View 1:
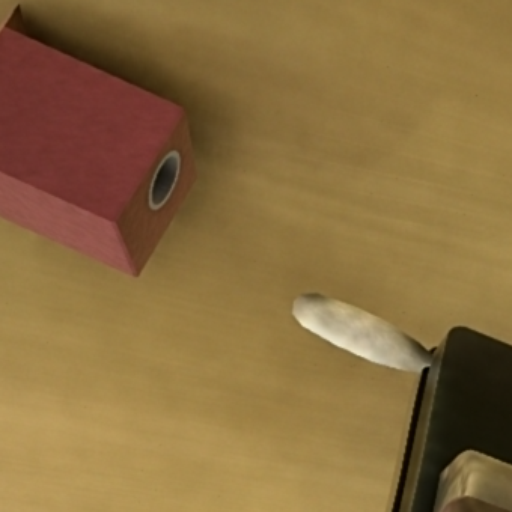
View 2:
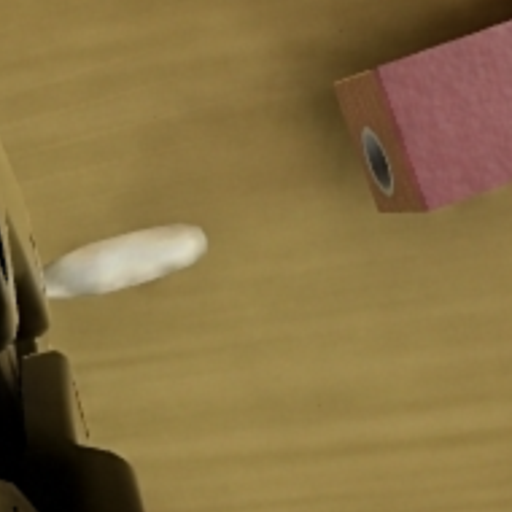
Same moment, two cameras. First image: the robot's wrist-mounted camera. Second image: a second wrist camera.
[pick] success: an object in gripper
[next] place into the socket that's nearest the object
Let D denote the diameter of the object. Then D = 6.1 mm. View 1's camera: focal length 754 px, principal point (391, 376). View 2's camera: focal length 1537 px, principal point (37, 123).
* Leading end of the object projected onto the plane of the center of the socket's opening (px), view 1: (131, 228)
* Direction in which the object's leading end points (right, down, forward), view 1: [-0.91, -0.41, -0.09]
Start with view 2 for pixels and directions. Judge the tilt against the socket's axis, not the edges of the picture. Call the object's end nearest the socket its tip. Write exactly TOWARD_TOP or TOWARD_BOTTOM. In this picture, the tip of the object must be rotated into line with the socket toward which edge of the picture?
TOWARD_TOP
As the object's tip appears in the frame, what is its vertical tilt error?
Tip tilted down
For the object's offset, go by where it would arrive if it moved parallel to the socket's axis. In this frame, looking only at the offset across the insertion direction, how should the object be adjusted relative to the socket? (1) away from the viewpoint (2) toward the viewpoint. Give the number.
1
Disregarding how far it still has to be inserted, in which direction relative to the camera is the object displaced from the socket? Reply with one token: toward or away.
toward
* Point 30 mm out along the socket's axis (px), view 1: (348, 263)
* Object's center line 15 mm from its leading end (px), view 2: (87, 271)
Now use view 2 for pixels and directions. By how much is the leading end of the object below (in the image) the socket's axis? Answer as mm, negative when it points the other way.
+1.9
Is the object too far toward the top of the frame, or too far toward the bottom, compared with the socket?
Too far toward the bottom
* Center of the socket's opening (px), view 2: (377, 161)
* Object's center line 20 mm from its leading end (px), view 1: (418, 359)
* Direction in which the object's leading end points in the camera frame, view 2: [0.96, -0.27, 0.05]
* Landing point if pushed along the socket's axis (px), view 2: (402, 168)
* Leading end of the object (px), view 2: (206, 237)
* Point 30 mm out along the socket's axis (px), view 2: (158, 238)
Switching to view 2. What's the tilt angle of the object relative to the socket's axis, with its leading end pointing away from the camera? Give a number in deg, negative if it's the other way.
-1
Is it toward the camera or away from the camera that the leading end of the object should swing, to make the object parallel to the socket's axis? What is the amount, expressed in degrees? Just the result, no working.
Away, 1°
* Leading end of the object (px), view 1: (293, 301)
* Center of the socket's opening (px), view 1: (164, 180)
